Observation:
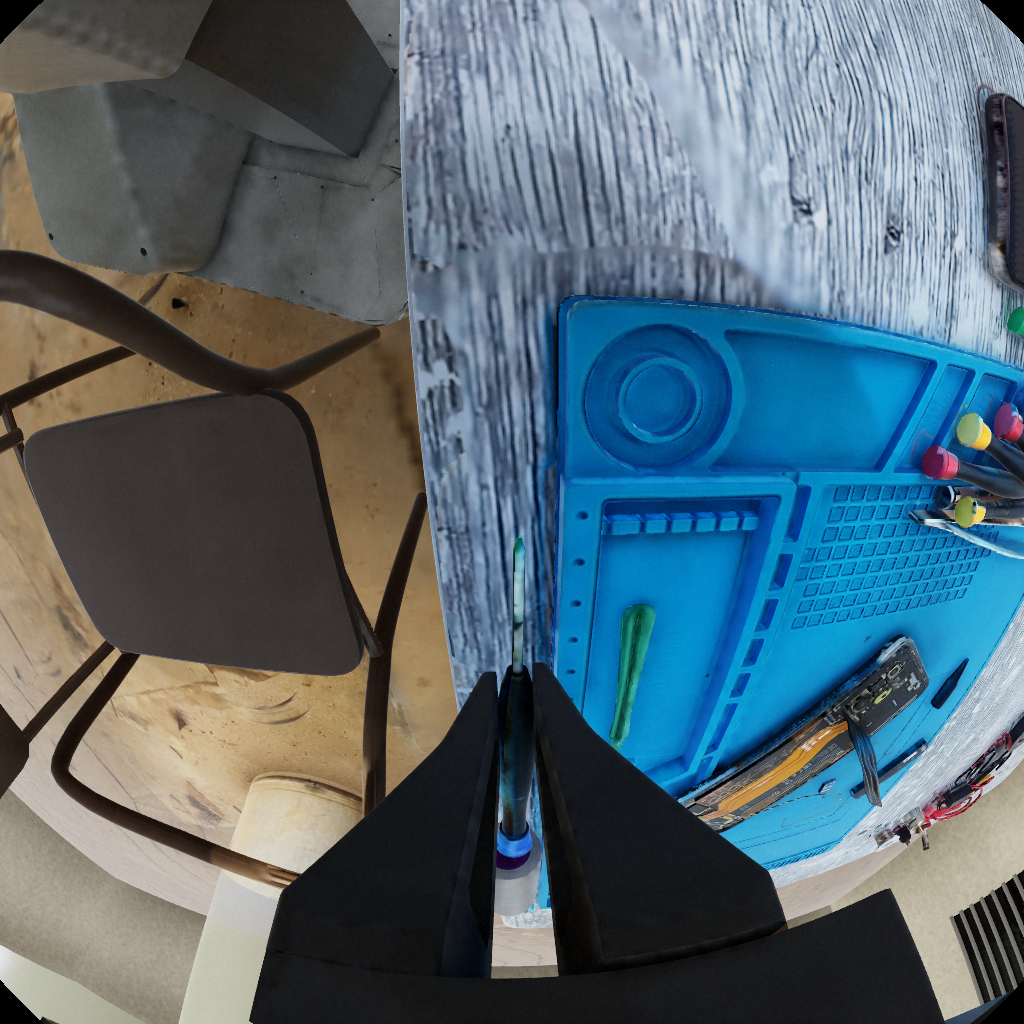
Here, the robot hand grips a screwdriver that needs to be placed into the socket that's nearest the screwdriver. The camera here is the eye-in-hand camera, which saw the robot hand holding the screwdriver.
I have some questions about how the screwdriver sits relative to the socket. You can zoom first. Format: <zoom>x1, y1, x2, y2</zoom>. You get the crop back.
<zoom>440, 790, 560, 910</zoom>
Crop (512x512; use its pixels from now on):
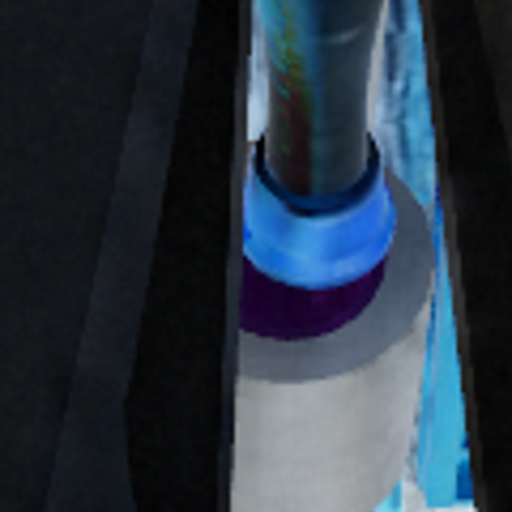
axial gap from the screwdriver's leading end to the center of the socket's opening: 0.8 cm
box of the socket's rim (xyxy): [206, 186, 372, 328]
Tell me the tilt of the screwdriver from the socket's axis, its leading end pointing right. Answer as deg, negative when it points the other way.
0
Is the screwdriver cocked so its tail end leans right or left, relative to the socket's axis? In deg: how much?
0 degrees
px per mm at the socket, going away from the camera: 10.3
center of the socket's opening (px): [289, 256]
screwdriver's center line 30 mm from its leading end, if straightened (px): [315, 72]
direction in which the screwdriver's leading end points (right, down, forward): [-0.01, 0.92, 0.39]
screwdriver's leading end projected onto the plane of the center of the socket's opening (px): [314, 258]
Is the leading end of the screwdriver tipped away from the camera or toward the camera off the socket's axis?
toward
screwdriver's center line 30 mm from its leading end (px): [318, 42]
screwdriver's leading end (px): [314, 226]
